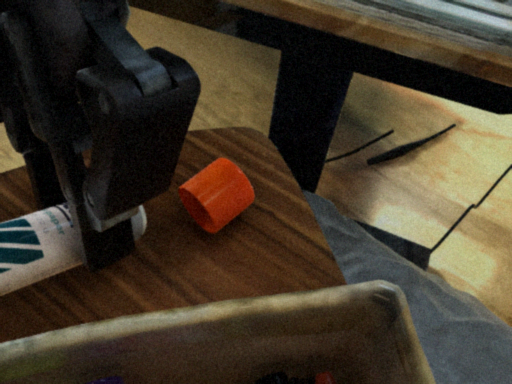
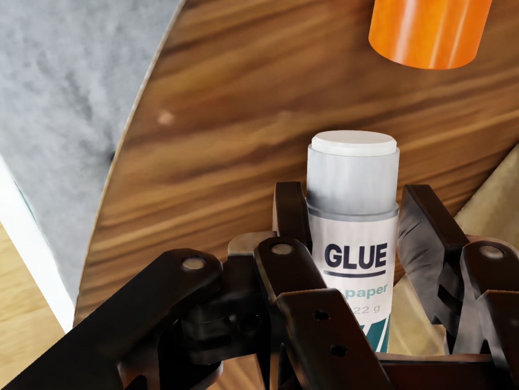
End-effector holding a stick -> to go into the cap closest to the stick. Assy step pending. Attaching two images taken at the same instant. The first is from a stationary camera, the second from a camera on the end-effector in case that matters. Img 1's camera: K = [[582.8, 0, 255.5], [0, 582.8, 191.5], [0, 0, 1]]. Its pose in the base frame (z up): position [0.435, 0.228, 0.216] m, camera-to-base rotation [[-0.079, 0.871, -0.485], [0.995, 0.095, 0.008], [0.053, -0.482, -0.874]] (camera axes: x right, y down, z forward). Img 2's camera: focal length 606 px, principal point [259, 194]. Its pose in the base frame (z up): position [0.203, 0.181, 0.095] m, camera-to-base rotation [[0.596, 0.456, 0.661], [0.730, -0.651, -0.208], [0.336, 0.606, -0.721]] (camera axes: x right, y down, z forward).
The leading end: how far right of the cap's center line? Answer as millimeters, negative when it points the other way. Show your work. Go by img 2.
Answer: Leading end at [354, 135], cap at [421, 44]
Gap along the axis ≈ 22.7 mm
Pushed straight in, it lands at [367, 57]
Its miss has a component of 51.0 px left
Scale that way ≈ 4.06 px/mm
Offset = 51.0 / 4.06 = 12.6 mm
Answer: -12.6
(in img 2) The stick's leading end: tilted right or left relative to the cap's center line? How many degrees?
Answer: Left, 7 deg
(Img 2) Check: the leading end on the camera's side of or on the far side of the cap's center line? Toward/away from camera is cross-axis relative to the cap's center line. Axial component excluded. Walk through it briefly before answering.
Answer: Img 2: leading end at [354, 135], cap at [421, 44]
Img 1: leading end at [133, 212], cap at [196, 210]
Let g be the gap along the axis, d the offset away from img 2's camera, and s the offset to the right in img 2
s ≈ -12.6 mm
In img 2 it looks 25.9 mm out along the axis: 0.92 g - 0.4 d - 0.02 s = 25.9
In img 1 it looks -17.2 mm across the axis (down is positive): 0.84 d + 0.55 s = -17.2
Solving: g = 22.6 mm, d = -12.2 mm
Answer: Camera's side
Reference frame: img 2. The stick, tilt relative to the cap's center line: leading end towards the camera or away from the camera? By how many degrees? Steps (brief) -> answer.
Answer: Leading end at [354, 135]
30 mm back along its center line: [348, 241]
If it were straight, that would be at [339, 220]
The difference has a component of 26.0 px towards the camera
At about 2.29 px/mm, that's 26.0 / 2.29 = 11.4 mm
Its tail end leans asin(11.4 / 30) = 22° that way, so its leading end points away from the camera
Answer: Away, 22 deg
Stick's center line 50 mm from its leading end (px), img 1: [27, 249]
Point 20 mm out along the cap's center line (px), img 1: [163, 237]
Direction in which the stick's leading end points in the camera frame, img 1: [0.72, -0.28, 0.64]
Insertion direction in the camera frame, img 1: [0.72, -0.58, 0.37]
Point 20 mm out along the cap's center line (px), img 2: [406, 112]
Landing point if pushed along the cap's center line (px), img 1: [172, 183]
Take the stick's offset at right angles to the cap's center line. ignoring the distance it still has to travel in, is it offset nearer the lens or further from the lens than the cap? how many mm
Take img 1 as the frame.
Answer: further from the lens, 4.3 mm
